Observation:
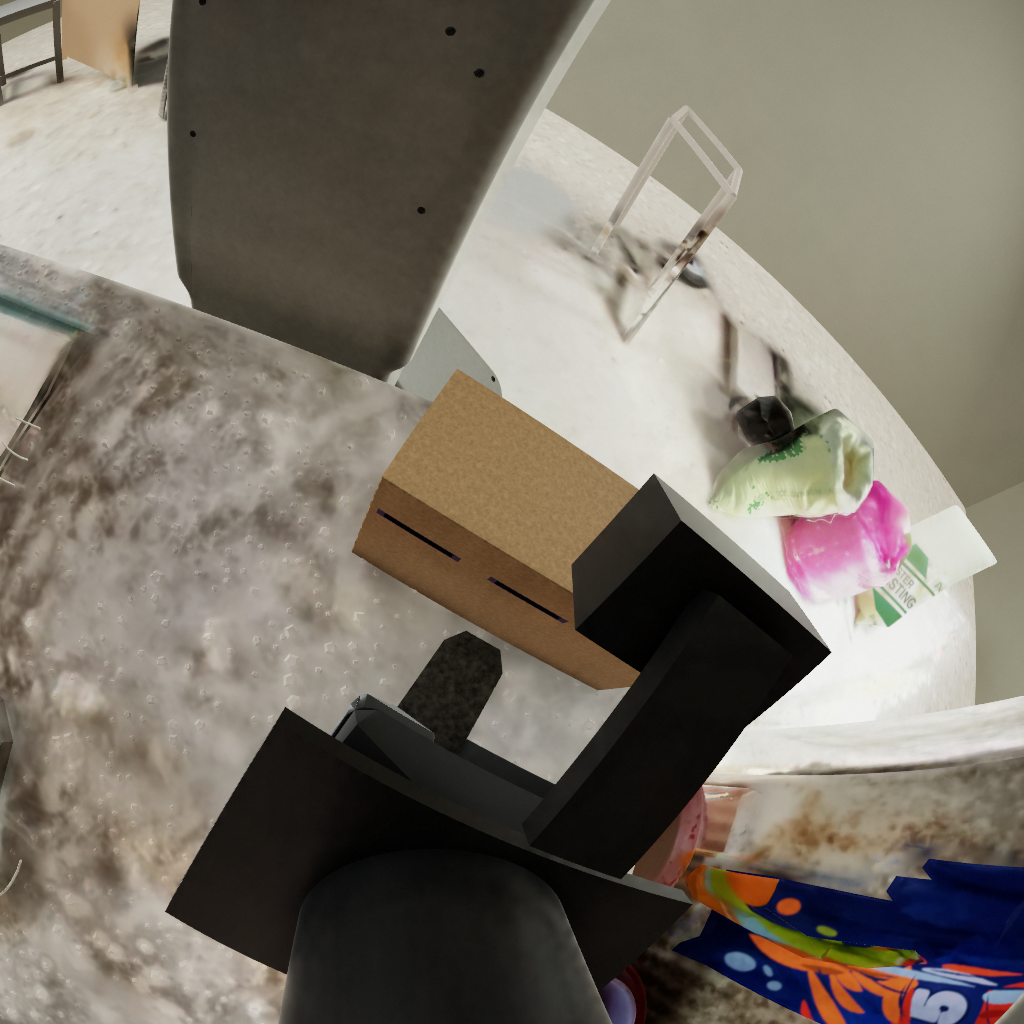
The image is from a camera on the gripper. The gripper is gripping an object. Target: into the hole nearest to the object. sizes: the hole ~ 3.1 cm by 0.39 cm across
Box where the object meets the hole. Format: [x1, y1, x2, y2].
[360, 560, 610, 810]
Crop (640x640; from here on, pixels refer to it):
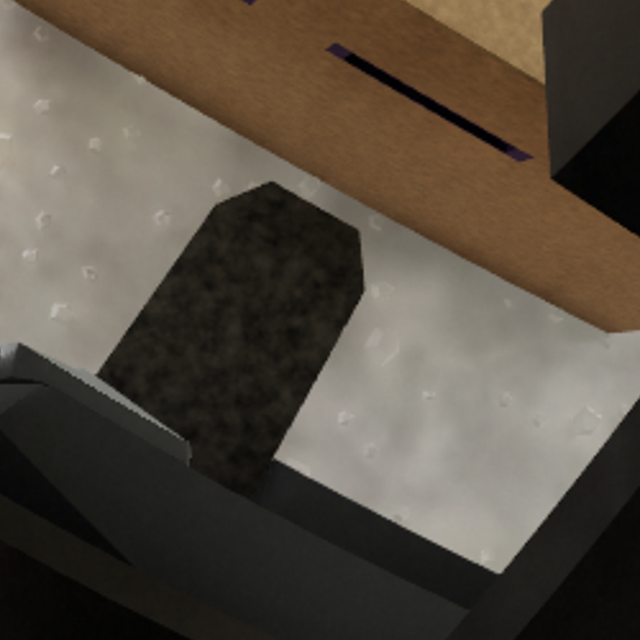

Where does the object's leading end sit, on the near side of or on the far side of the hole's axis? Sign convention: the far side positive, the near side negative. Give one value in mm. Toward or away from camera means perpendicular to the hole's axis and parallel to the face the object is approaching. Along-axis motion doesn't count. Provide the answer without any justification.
10

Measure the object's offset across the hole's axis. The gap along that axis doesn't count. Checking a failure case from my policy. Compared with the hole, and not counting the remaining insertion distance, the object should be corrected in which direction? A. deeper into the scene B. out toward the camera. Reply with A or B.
B

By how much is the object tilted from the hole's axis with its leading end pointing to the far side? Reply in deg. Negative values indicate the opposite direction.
0.0

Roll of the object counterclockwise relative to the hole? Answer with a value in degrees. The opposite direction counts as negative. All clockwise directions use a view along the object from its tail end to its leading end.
19.9

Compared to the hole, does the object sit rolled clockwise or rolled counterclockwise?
counterclockwise

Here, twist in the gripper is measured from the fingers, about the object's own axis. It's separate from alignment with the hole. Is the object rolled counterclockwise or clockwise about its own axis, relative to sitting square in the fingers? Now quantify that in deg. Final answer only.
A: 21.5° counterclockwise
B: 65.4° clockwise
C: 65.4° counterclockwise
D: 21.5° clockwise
A

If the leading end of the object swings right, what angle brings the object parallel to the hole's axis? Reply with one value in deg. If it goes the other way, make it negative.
-6.4

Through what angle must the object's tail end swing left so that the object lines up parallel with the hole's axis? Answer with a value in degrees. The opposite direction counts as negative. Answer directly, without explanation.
-6.4

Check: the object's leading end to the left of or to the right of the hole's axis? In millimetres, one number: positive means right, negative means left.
-10

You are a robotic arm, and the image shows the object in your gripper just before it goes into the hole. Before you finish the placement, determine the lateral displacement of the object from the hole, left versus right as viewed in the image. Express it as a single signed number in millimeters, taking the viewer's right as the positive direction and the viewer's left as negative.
-10 mm

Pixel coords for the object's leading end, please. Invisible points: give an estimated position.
(315, 207)

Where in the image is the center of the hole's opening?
(430, 104)

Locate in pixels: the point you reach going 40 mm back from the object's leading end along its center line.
(181, 420)

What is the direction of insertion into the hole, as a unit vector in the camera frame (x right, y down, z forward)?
[0.38, -0.78, 0.50]

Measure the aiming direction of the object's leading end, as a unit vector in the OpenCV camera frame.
[0.48, -0.73, 0.48]

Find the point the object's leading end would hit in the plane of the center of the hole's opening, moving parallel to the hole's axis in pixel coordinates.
(364, 99)

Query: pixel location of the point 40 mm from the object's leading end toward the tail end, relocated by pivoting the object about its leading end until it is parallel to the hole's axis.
(208, 434)
